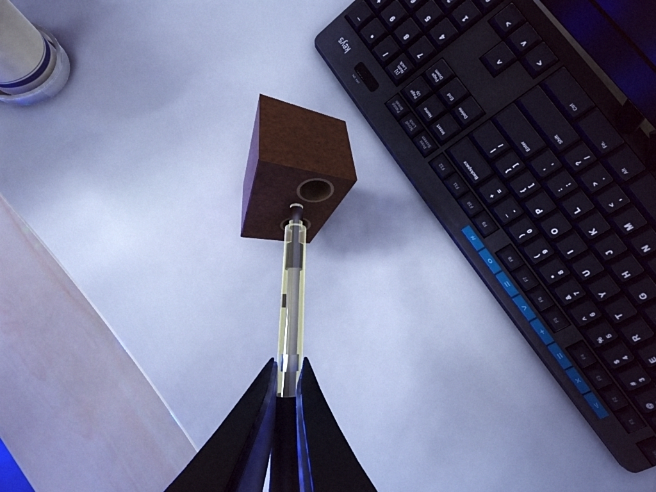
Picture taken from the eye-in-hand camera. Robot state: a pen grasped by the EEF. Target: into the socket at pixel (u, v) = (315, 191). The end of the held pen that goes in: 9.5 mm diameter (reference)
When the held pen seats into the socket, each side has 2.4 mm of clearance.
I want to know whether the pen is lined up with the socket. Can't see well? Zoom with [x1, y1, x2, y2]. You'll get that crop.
[240, 140, 360, 260]
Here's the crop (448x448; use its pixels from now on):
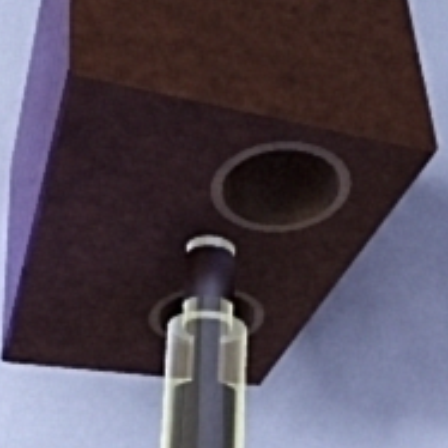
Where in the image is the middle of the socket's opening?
(281, 189)
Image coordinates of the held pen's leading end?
(210, 248)
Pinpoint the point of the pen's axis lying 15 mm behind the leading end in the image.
(206, 355)
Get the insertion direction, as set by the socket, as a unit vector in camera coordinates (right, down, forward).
[-0.11, -0.90, 0.43]
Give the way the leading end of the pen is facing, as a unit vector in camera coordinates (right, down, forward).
[-0.01, -0.93, 0.36]
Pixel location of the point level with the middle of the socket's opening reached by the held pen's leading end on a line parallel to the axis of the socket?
(210, 239)
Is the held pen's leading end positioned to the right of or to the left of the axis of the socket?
Left
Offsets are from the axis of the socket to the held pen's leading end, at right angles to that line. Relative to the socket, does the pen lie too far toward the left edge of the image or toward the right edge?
It lies too far toward the left edge.
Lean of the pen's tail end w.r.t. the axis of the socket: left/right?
Left
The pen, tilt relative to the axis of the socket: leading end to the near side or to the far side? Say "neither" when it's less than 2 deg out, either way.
Near side
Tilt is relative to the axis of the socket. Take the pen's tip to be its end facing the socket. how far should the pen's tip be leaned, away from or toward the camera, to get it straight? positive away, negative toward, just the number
+5°
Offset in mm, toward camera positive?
-9.0 mm
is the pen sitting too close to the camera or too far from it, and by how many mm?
too far from the camera, 9.0 mm
